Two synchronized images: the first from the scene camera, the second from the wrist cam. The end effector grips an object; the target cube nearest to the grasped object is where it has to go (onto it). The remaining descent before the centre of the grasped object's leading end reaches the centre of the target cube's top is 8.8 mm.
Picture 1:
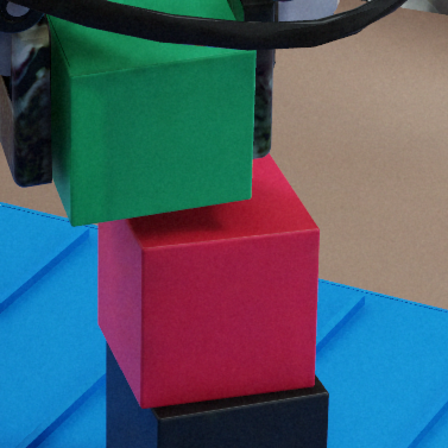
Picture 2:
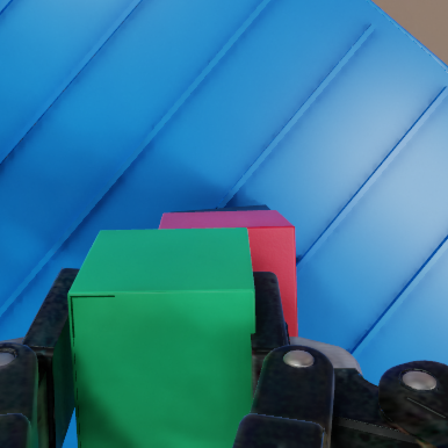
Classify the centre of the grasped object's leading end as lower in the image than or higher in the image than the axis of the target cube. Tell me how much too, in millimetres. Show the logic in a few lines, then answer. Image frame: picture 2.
Leading end at x=175, y=297, target cube at x=228, y=297
Gap along the axis ≈ 8.8 mm
Pushed straight on, it lands at x=176, y=289
Its miss has a component of 8.0 px up in the image
Scale that way ≈ 3.95 px/mm
Offset = 8.0 / 3.95 = 2.0 mm
Answer: Higher, 2.0 mm
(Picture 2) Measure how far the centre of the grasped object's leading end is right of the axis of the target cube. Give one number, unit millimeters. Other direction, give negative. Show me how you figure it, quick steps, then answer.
Leading end at x=175, y=297, target cube at x=228, y=297
Gap along the axis ≈ 8.8 mm
Pushed straight on, it lands at x=176, y=289
Its miss has a component of 52.1 px left
Scale that way ≈ 3.93 px/mm
Offset = 52.1 / 3.93 = 13.3 mm
Answer: -13.3
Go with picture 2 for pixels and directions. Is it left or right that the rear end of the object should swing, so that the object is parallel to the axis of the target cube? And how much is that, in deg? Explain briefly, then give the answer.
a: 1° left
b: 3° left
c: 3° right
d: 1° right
Leading end at x=175, y=297
30 mm back along its center line: x=166, y=363
If it were straight, that would be at x=173, y=335
The difference has a component of 7.2 px left
At about 5.06 px/mm, that's 7.2 / 5.06 = 1.4 mm
Its rear end leans asin(1.4 / 30) = 3° that way, so its leading end points right
Answer: c
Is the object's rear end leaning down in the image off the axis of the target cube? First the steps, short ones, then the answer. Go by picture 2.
Leading end at x=175, y=297
30 mm back along its center line: x=166, y=363
If it were straight, that would be at x=173, y=335
The difference has a component of 29.7 px down in the image
At about 5.1 px/mm, that's 29.7 / 5.1 = 5.8 mm
Its rear end leans asin(5.8 / 30) = 11° that way, so its leading end points up in the image
Answer: Yes
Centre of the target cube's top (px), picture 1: x=207, y=198
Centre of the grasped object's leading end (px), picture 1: x=138, y=159
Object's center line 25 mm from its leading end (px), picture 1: x=139, y=53
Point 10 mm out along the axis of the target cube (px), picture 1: x=208, y=151
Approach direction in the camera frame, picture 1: [-0.05, 0.89, 0.46]
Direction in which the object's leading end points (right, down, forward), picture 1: [-0.06, 0.77, 0.63]
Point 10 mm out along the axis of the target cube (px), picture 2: x=230, y=307
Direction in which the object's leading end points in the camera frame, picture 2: [0.03, -0.17, 0.99]
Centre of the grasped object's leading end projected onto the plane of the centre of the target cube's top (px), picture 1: x=138, y=199
